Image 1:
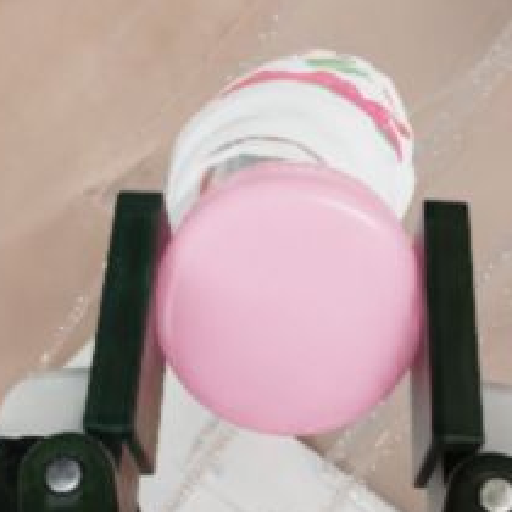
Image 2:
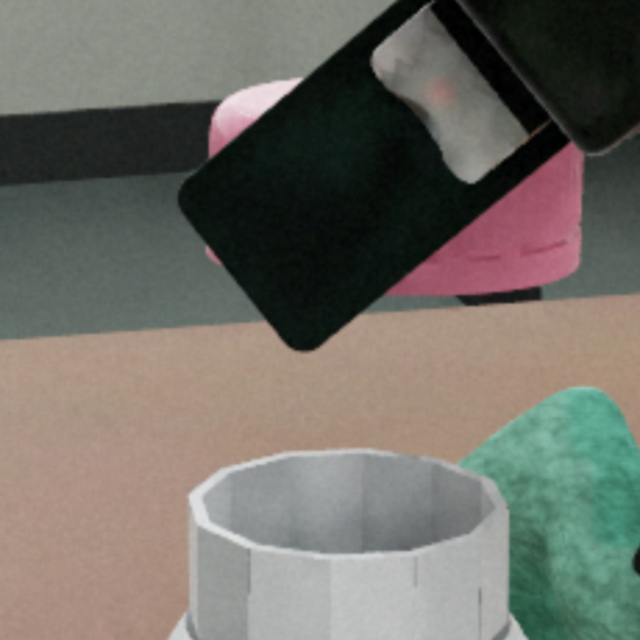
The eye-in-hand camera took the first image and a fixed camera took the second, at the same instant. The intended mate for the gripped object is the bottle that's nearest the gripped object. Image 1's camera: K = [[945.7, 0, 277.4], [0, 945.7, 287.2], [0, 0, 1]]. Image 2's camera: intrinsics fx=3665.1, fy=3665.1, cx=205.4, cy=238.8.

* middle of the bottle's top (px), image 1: [254, 238]
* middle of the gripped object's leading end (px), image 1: [290, 285]
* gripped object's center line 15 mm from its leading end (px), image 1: [288, 312]
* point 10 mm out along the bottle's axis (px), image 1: [247, 249]
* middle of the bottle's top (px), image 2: [347, 501]
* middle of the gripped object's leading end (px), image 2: [392, 253]
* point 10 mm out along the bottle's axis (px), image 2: [347, 413]
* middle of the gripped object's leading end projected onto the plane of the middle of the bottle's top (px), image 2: [391, 475]
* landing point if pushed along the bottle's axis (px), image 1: [303, 252]

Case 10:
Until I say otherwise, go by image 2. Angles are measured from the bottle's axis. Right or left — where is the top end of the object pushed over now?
It is pushed over to the right.

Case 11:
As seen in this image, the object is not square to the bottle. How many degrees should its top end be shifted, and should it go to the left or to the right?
2 degrees, to the left

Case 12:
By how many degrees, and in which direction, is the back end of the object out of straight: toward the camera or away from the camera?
4°, away from the camera

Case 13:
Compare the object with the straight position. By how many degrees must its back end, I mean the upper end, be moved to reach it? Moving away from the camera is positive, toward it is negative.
-4°

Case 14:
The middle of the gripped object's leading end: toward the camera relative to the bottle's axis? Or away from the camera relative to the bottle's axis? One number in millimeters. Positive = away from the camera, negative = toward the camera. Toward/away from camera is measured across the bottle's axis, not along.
8.2

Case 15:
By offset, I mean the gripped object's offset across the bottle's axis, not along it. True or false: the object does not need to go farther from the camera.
True
